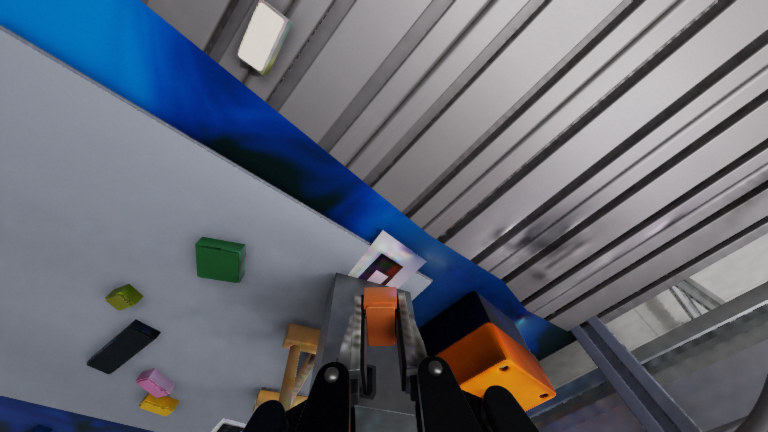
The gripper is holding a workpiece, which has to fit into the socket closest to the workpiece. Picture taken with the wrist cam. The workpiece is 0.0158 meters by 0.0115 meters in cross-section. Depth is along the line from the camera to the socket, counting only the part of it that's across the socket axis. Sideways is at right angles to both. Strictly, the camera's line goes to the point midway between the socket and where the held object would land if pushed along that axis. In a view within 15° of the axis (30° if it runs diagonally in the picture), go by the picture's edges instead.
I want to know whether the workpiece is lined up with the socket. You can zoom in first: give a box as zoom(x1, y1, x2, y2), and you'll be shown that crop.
zoom(290, 250, 450, 410)
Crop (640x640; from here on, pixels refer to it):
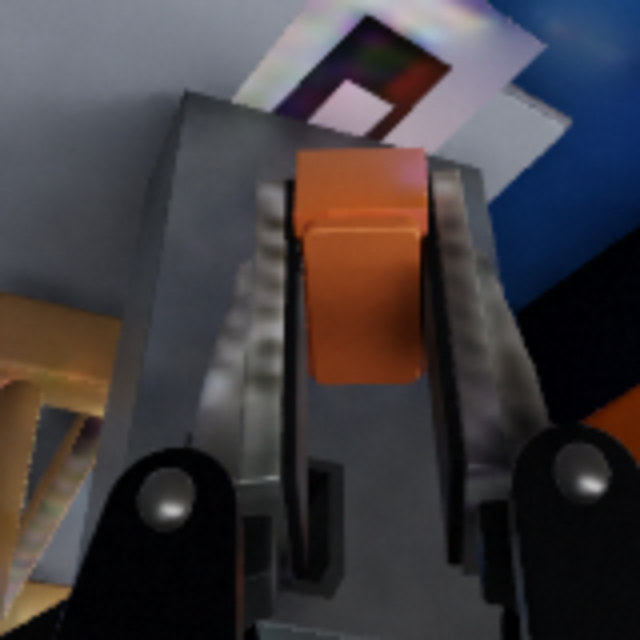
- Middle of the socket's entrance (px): (263, 514)
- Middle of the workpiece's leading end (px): (366, 350)
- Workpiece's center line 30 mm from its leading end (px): (361, 195)
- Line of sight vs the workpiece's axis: 34°
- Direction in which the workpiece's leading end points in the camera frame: [0.02, 0.85, 0.53]
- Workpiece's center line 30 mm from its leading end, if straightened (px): (456, 195)
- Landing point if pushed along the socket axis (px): (276, 506)

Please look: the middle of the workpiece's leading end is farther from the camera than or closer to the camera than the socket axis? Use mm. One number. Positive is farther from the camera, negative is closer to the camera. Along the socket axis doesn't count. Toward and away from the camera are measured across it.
2.2

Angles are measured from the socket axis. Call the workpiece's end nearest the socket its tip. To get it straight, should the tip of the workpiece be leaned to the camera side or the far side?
Lean it 13° to the camera side.
